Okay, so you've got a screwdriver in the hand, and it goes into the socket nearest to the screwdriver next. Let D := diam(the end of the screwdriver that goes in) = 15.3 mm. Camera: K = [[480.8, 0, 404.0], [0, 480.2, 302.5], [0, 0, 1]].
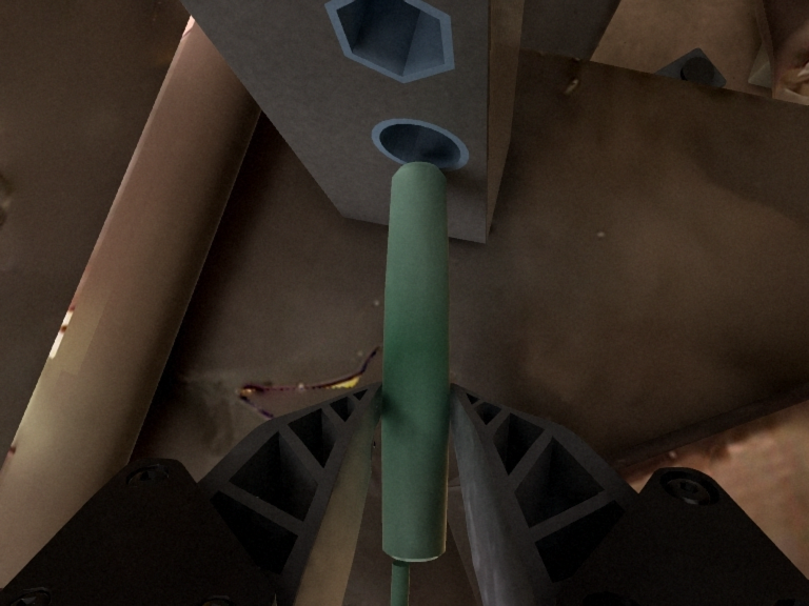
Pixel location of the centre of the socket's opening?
(419, 147)

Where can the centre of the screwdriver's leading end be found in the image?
(419, 167)

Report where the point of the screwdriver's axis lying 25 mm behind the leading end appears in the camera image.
(417, 260)

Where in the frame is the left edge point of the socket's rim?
(379, 136)

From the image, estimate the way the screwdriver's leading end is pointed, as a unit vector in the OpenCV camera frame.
[0.02, -0.98, 0.18]

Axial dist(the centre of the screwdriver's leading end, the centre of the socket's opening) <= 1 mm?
Yes

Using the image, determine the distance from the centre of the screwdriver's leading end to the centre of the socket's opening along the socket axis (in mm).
0.9

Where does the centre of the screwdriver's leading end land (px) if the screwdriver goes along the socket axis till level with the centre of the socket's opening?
(420, 164)

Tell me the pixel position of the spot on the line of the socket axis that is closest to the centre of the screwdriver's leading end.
(419, 151)

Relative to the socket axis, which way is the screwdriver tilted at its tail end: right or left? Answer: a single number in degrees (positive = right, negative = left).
12.6

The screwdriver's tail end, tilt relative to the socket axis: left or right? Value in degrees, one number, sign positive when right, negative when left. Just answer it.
12.6

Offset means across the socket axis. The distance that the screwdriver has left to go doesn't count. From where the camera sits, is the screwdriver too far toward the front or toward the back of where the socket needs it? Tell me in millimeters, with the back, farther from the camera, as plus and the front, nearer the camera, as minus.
+8.8 mm

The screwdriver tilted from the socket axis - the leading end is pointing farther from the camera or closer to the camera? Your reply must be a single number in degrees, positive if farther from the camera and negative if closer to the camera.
2.4

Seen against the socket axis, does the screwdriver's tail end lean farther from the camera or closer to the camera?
Closer

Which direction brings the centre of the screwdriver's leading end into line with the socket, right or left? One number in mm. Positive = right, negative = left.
-1.1

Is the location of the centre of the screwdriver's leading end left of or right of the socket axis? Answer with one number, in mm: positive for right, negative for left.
1.1
